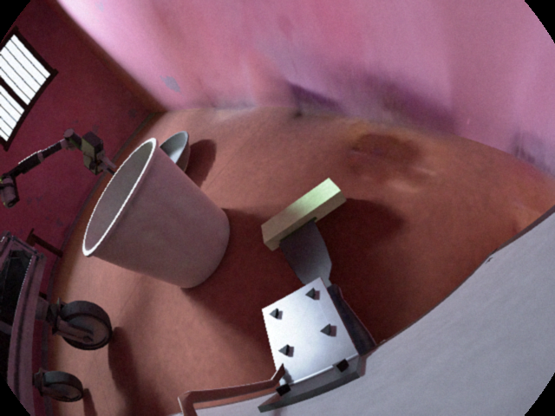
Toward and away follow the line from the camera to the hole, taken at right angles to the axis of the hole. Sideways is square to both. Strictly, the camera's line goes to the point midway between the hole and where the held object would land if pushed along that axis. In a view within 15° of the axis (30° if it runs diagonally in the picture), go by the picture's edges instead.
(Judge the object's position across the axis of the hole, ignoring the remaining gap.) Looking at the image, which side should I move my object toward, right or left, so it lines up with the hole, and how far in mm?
Right, 3.3 mm
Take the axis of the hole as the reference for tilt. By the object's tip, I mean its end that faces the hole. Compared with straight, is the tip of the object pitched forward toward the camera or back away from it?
The tip is pitched forward toward the camera.
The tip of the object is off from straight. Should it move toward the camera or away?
away
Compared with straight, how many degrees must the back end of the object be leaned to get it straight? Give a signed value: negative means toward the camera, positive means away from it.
-4°
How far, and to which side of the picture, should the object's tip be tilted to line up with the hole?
4° to the right
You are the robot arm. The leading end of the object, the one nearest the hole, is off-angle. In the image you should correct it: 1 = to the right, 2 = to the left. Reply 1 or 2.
1
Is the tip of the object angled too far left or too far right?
Too far left
